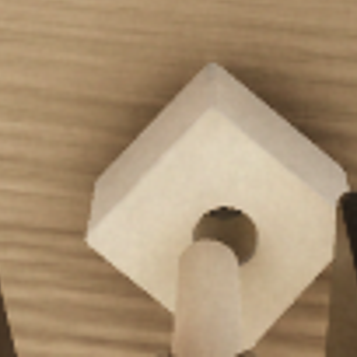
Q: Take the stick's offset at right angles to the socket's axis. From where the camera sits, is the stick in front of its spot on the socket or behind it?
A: behind
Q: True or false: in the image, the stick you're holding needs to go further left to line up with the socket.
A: False
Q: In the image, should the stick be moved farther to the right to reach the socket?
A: Yes
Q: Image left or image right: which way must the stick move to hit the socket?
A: Image right
